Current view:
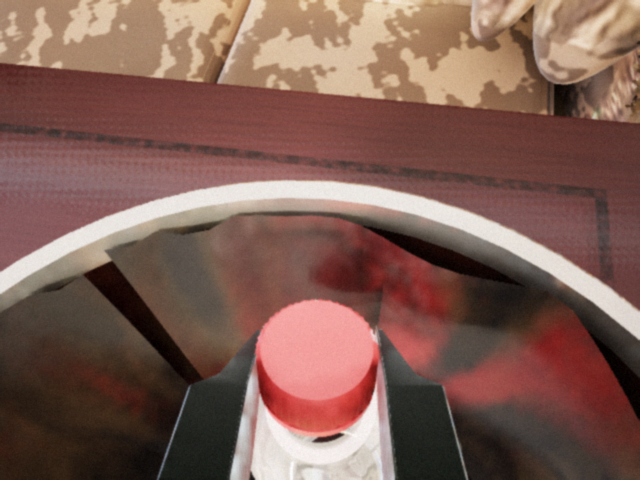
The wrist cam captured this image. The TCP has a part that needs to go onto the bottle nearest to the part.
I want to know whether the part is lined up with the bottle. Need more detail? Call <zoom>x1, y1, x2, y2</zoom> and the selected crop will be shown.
<zoom>210, 270, 420, 480</zoom>
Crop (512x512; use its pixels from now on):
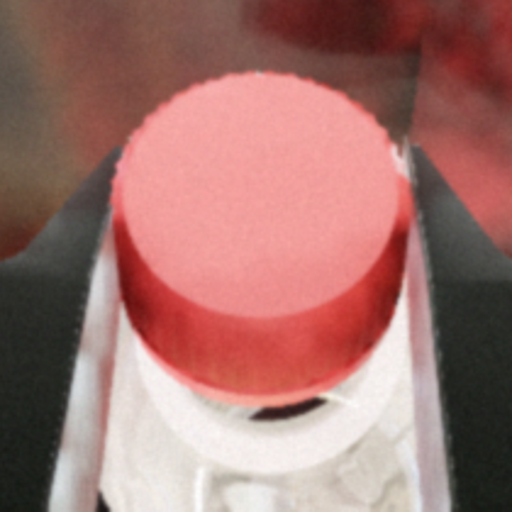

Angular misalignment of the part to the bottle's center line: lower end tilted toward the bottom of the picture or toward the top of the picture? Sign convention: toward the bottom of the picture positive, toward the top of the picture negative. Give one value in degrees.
+11.6

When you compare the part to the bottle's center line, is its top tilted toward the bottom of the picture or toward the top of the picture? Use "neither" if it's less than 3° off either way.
Up

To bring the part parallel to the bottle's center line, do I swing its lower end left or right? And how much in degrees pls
Right, 3.1°

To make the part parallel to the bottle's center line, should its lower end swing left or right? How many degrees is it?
Right, 3.1°

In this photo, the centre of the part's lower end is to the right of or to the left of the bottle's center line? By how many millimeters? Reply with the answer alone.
Left, 0.2 mm

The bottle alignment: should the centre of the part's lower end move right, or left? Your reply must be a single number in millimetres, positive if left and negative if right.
-0.2

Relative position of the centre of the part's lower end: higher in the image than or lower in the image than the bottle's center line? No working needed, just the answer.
Higher

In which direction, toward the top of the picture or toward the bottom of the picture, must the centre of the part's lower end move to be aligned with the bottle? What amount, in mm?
Down, 2.2 mm
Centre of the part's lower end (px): (260, 269)
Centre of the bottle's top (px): (270, 325)
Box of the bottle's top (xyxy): [134, 193, 406, 469]
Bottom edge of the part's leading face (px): (260, 407)
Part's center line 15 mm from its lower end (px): (260, 200)
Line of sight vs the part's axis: 26.5°
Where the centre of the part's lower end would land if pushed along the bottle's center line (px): (268, 306)
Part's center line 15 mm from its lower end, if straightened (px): (252, 228)
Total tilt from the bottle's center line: 12.0°
